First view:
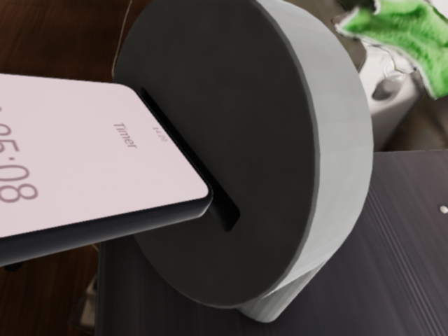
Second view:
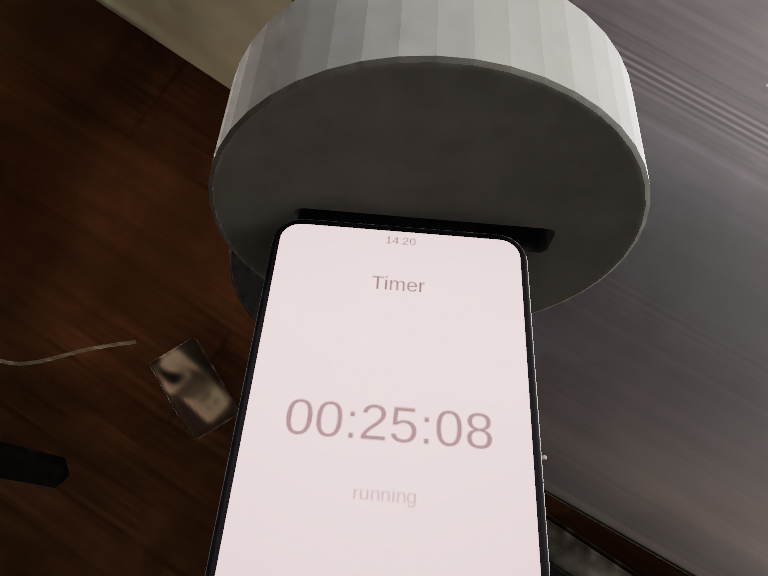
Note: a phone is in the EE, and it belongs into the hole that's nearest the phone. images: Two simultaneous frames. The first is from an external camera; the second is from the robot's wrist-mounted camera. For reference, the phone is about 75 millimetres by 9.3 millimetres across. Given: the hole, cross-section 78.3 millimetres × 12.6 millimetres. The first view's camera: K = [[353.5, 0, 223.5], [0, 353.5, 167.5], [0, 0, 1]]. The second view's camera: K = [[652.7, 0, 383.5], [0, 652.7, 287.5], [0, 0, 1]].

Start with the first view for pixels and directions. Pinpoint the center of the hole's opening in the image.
(180, 152)
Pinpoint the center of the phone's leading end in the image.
(168, 142)
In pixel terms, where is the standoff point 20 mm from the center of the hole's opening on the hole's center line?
(137, 157)
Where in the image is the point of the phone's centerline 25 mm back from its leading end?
(113, 145)
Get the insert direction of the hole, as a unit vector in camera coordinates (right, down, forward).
[0.72, -0.13, 0.68]
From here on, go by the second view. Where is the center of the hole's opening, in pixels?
(423, 231)
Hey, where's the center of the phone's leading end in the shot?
(400, 233)
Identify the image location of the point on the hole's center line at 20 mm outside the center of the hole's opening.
(421, 287)
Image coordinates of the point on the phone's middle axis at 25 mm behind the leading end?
(396, 303)
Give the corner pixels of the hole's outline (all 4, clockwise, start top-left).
(293, 207), (557, 229), (545, 253), (296, 232)
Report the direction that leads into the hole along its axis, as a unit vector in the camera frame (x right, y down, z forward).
[0.06, -0.86, 0.51]
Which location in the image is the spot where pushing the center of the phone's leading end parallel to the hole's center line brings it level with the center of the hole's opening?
(400, 230)
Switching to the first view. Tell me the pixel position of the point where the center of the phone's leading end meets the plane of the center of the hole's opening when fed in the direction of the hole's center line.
(171, 142)
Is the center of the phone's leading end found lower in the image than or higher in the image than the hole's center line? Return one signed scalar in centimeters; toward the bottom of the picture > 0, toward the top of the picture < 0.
-0.45
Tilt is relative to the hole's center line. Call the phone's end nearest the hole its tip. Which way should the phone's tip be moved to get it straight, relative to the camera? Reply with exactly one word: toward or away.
toward
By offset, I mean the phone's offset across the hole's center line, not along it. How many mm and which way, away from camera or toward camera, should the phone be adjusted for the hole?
5.3 mm toward the camera.
